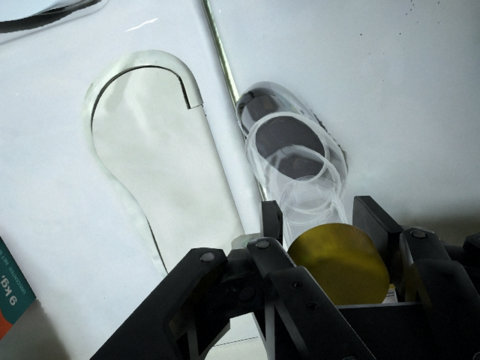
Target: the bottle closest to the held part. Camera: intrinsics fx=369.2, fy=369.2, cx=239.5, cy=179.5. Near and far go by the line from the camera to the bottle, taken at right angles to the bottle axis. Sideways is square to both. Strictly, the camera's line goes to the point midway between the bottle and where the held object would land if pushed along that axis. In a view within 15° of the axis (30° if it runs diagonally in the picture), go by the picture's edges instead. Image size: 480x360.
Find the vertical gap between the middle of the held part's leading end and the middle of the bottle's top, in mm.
27
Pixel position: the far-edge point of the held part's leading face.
(341, 291)
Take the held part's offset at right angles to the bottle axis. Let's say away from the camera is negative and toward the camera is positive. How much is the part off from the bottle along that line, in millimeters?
-2 mm
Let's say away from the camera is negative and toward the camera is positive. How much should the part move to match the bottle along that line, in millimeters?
+2 mm
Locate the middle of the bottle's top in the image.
(316, 224)
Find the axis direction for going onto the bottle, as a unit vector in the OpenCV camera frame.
[0.02, -0.35, 0.94]
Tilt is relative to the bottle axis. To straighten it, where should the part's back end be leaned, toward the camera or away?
It should be leaned toward the camera.
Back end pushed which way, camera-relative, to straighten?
Toward the camera.
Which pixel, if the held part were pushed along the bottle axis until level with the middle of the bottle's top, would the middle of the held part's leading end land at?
(317, 227)
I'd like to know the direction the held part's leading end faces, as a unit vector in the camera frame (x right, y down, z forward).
[-0.02, -0.45, 0.89]
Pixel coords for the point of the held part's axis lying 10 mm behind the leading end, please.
(336, 278)
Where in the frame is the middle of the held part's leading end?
(329, 260)
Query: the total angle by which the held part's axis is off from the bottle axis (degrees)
7.1
